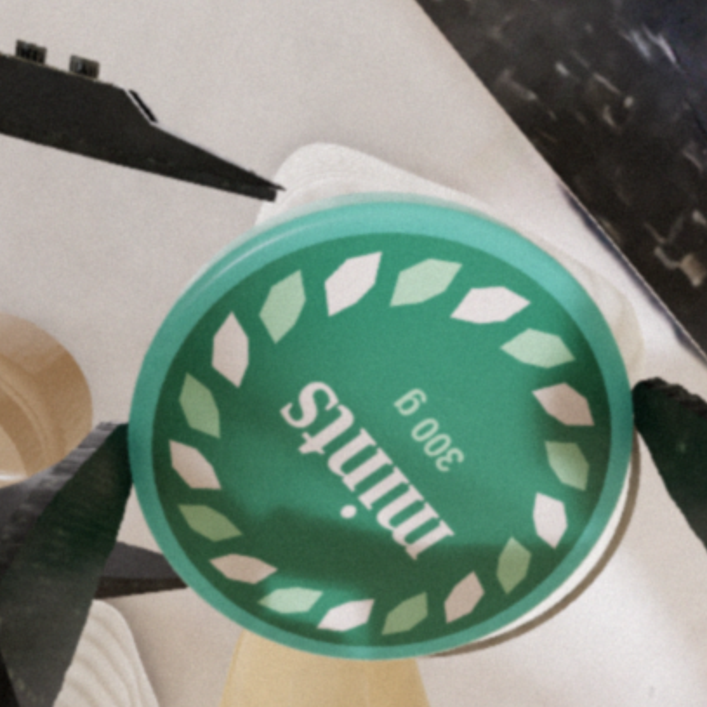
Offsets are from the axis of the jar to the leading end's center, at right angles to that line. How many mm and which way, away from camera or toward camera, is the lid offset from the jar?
20.9 mm toward the camera.
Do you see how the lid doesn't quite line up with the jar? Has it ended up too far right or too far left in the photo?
It's ended up too far left.
